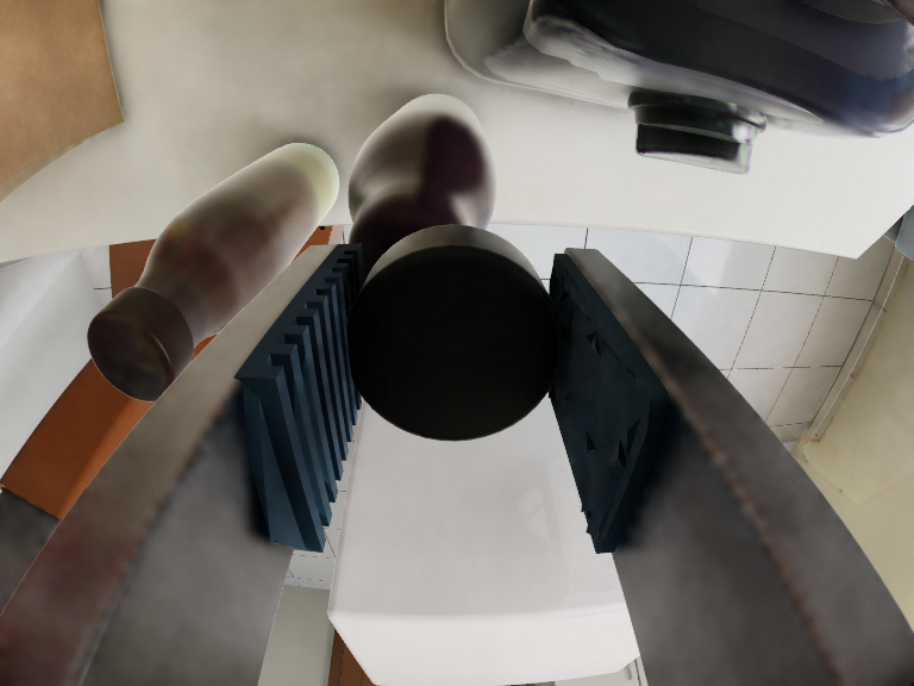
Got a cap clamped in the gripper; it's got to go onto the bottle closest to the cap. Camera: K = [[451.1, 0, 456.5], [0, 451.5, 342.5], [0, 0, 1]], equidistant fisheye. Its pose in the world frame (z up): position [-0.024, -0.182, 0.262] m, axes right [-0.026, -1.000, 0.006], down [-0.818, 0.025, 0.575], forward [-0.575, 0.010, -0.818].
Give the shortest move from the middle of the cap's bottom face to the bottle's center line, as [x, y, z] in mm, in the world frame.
[0.7, 9.9, 0.0]
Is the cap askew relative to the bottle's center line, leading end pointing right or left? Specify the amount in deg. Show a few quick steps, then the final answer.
Leading end at [453, 314]
10 mm back along its center line: [453, 341]
If it were straight, that would be at [453, 349]
The difference has a component of 1.0 px left
At about 6.63 px/mm, that's 1.0 / 6.63 = 0.2 mm
Its rear end leans asin(0.2 / 10) = 1° that way, so its leading end points right
Final answer: 1° right
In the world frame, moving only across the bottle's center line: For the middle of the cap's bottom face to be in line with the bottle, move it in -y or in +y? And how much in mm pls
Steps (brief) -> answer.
Move right ≈ -9.8 mm, along [-0.15, -0.99, 0.00]
Move away from the camera ≈ 0.9 mm, along [-0.99, 0.15, 0.00]
y: -9.8 × -0.99 + 0.9 × 0.15 = 9.8 mm
Final answer: 9.8 mm +y
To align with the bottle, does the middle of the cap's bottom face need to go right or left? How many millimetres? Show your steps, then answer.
Leading end at [453, 314], bottle at [405, 267]
Gap along the axis ≈ 17.9 mm
Pushed straight on, it lands at [453, 268]
Its miss has a component of 48.2 px right
Scale that way ≈ 4.9 px/mm
Offset = 48.2 / 4.9 = 9.8 mm
Final answer: 9.8 mm left
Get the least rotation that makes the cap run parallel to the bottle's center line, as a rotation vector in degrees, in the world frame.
[0, -8, 0]
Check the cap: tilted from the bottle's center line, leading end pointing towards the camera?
No
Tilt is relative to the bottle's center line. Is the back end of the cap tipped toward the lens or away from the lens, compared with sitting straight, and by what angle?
Toward the lens, 8°
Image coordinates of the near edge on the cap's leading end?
[465, 223]
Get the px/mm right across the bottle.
4.9
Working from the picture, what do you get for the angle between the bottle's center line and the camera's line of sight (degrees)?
26
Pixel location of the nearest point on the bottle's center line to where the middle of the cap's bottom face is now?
[395, 313]
